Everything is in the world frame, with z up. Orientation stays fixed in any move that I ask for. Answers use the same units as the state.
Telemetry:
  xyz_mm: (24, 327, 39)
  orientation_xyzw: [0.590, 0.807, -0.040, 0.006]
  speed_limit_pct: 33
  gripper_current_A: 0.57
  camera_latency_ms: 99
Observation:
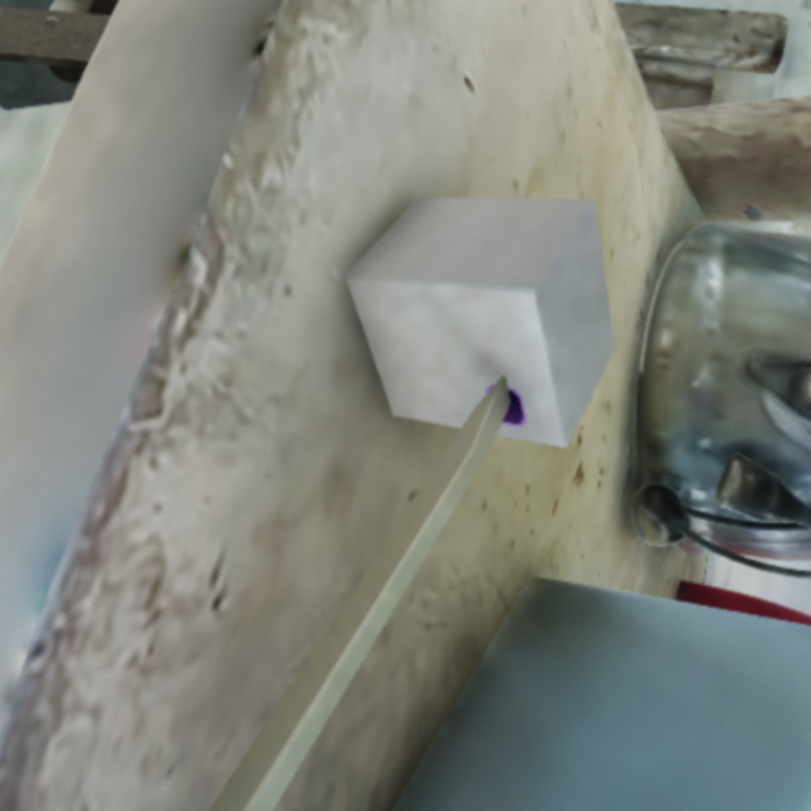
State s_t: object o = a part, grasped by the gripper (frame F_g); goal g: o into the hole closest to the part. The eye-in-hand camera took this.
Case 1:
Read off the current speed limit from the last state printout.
33%
